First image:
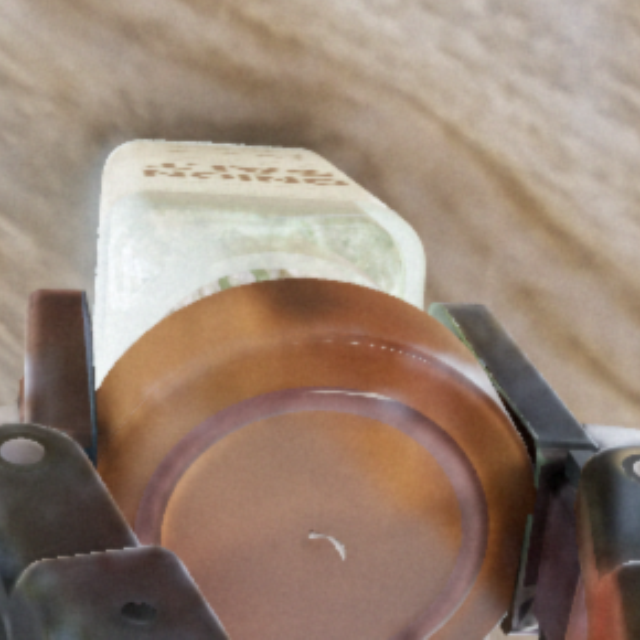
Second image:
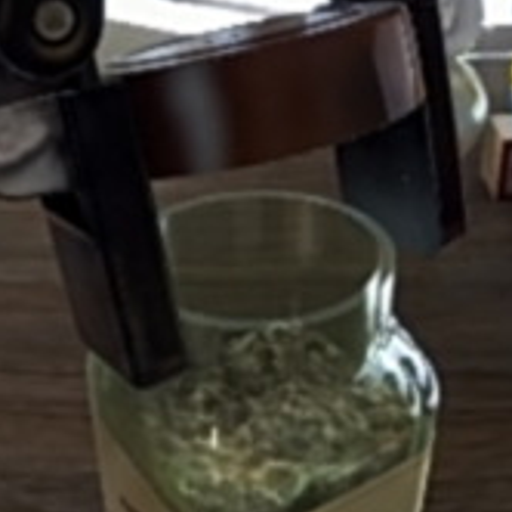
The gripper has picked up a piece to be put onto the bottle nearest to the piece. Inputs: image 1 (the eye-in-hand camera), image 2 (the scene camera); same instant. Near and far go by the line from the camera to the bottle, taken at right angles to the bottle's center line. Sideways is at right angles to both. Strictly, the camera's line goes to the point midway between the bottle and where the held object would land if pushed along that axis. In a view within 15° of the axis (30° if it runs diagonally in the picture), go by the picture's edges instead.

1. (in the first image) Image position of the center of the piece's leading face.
(289, 468)

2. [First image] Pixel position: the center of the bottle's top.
(272, 412)

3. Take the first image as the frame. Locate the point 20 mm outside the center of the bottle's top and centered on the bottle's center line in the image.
(293, 469)

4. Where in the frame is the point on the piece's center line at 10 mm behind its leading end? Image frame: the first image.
(306, 526)

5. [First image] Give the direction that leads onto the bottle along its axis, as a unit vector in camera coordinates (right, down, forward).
[0.07, -0.14, 0.99]

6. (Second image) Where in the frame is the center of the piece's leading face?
(253, 127)

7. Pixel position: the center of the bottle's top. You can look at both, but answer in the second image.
(256, 250)

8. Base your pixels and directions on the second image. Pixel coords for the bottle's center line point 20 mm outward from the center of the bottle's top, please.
(254, 114)

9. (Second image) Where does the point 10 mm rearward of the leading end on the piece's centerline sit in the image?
(236, 52)

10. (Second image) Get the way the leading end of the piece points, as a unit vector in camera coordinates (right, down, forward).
[0.22, 0.97, 0.12]

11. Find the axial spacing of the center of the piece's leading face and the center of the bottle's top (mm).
18 mm

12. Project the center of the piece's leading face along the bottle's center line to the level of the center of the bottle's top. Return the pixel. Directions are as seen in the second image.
(254, 248)

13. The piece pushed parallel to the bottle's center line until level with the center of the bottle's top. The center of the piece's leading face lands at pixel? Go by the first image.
(270, 418)

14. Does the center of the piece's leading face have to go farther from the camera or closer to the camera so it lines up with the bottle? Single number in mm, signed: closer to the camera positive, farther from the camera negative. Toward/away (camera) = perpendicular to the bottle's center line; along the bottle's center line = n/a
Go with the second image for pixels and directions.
1

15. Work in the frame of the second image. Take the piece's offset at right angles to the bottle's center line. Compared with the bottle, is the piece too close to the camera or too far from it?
Too far

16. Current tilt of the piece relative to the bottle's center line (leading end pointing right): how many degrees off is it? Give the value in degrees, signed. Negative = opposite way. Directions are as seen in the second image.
10.9

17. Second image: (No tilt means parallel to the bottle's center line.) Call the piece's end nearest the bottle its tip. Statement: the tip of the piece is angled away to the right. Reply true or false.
true

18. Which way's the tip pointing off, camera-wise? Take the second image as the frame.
Toward the camera.

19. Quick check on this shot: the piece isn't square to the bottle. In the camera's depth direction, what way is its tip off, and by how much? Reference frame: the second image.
Toward the camera, 10.4°
